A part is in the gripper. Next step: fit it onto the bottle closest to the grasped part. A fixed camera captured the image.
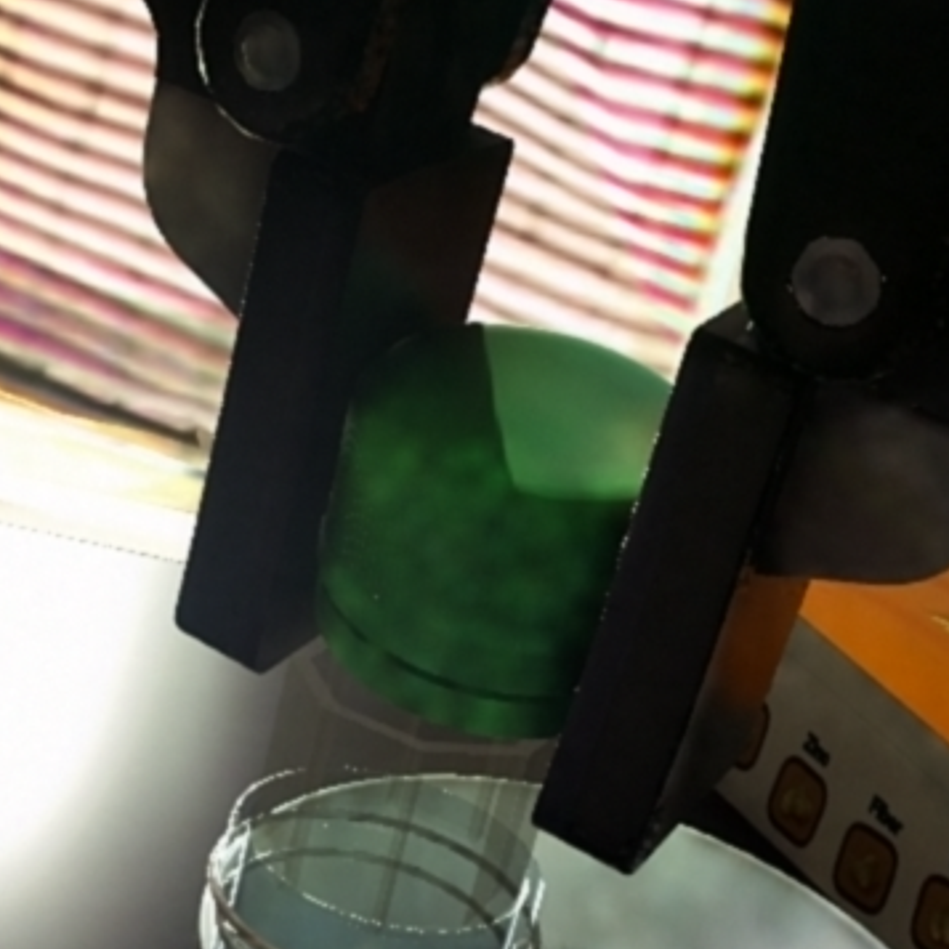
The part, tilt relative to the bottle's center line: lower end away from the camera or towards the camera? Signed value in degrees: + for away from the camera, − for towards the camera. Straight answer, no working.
13
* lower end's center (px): [485, 626]
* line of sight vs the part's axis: 54 degrees
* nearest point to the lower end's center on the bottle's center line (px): [447, 618]
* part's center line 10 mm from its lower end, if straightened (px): [518, 499]
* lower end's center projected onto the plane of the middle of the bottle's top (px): [466, 695]
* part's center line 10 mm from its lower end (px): [513, 512]
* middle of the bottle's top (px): [429, 687]
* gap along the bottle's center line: 5.6 mm
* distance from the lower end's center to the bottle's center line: 2.8 mm
